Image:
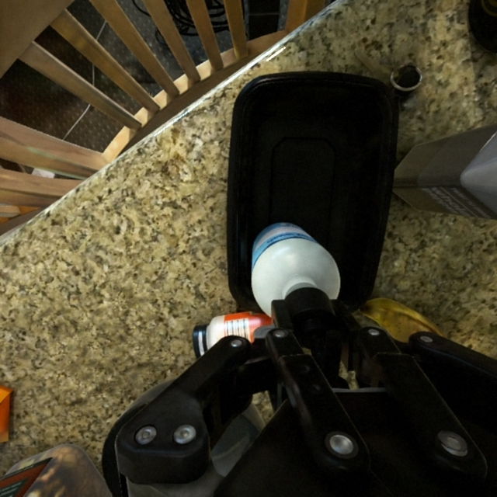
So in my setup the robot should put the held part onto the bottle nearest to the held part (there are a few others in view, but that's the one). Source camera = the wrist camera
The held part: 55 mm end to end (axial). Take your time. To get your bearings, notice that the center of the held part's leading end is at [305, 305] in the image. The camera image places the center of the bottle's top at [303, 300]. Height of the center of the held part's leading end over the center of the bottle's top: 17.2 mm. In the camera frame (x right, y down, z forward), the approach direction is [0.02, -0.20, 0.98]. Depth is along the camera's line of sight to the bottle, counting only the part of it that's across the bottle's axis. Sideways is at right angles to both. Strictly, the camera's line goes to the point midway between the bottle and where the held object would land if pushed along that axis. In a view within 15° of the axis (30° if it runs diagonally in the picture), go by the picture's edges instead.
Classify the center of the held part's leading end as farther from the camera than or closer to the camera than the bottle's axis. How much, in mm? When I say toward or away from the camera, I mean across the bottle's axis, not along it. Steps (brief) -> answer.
Leading end at [305, 305], bottle at [303, 300]
Gap along the axis ≈ 17.2 mm
Pushed straight on, it lands at [300, 295]
Its miss has a component of 5.8 px closer to the camera
Scale that way ≈ 1.49 px/mm
Offset = 5.8 / 1.49 = 3.9 mm
Final answer: Closer, 3.9 mm
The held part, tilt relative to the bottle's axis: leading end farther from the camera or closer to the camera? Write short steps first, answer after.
If it were straight, the held part would be seen about 25° from end-on
It's seen about 41° from end-on
Its tail end leans 41 - 25 = 16° farther from the camera, so its leading end points closer to the camera
Final answer: Closer
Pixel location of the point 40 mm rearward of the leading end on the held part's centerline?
[322, 363]
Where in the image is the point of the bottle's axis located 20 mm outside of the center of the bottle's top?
[309, 313]
